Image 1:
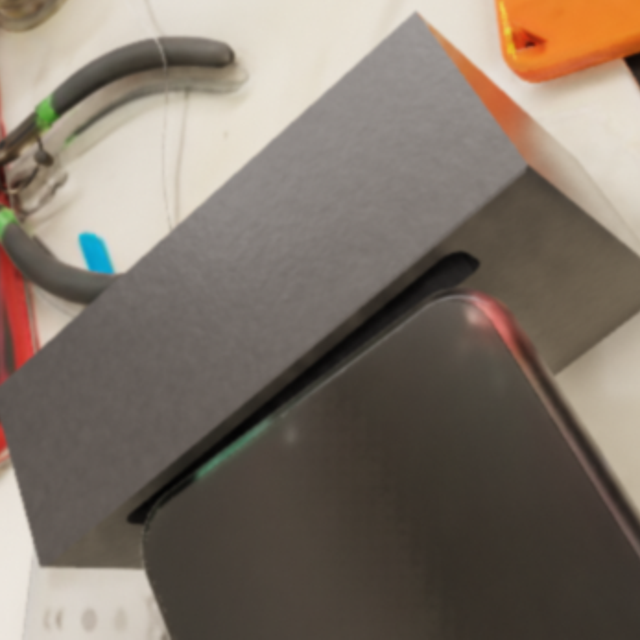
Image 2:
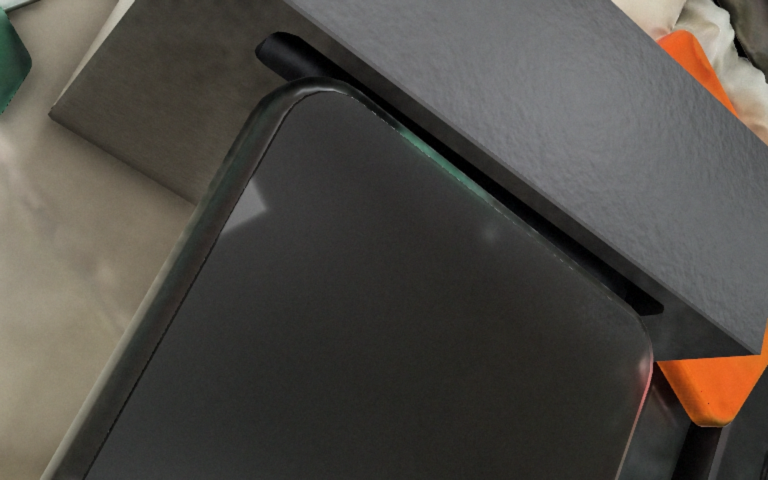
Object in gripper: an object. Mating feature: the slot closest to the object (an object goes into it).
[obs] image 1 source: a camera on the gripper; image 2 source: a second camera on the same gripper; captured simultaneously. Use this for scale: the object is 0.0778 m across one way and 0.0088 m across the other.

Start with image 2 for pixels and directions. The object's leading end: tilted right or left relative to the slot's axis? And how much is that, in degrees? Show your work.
Leading end at (496, 209)
30 mm back along its center line: (416, 392)
If it were straight, that would be at (432, 394)
The difference has a component of 15.5 px left
At about 7.37 px/mm, that's 15.5 / 7.37 = 2.1 mm
Its tail end leans asin(2.1 / 30) = 4° that way, so its leading end points right
Answer: 4 degrees right
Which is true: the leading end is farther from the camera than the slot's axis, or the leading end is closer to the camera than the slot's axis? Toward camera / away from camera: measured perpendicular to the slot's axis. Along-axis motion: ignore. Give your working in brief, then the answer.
Image 2: leading end at (496, 209), slot at (479, 194)
Image 1: leading end at (299, 399), slot at (296, 396)
Let g be the gap along the axis, d the offset away from image 2's camera, and s the offset to the right in image 2
s ≈ 3.0 mm
In image 2 it looks 1.3 mm out along the axis: 0.88 g + 0.48 d - 0.01 s = 1.3
In image 1 it looks 0.2 mm across the axis (right is positive): 0.87 d + 0.5 s = 0.2
Solving: g = 2.3 mm, d = -1.5 mm
Answer: closer
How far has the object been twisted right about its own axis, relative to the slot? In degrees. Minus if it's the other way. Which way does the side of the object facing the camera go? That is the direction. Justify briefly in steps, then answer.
Across its leading end, its midline runs from (320, 70) to (636, 319)
Matched to the slot, that would run from (315, 72) to (641, 319)
So it's rolled about 2° right
Answer: 2
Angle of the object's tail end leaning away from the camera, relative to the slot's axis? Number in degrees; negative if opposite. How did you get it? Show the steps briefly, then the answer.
If it were straight, the object would be seen about 62° from end-on
It's seen about 66° from end-on
Its tail end leans 66 - 62 = 4° farther from the camera, so its leading end points closer to the camera
Answer: 4
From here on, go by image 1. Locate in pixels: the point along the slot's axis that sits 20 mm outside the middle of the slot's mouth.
(343, 497)
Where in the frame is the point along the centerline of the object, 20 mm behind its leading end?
(351, 505)
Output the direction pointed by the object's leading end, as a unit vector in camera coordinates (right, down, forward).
[-0.46, -0.75, 0.47]
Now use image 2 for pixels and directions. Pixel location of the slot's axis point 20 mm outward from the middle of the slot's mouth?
(438, 310)
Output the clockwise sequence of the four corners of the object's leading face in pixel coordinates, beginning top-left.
(306, 77), (334, 63), (655, 319), (617, 319)
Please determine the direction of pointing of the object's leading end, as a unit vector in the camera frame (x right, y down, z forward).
[0.41, -0.85, 0.33]
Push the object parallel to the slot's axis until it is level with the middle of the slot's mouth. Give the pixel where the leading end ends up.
(500, 196)
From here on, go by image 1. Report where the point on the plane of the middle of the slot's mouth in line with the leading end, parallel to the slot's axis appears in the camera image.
(293, 388)
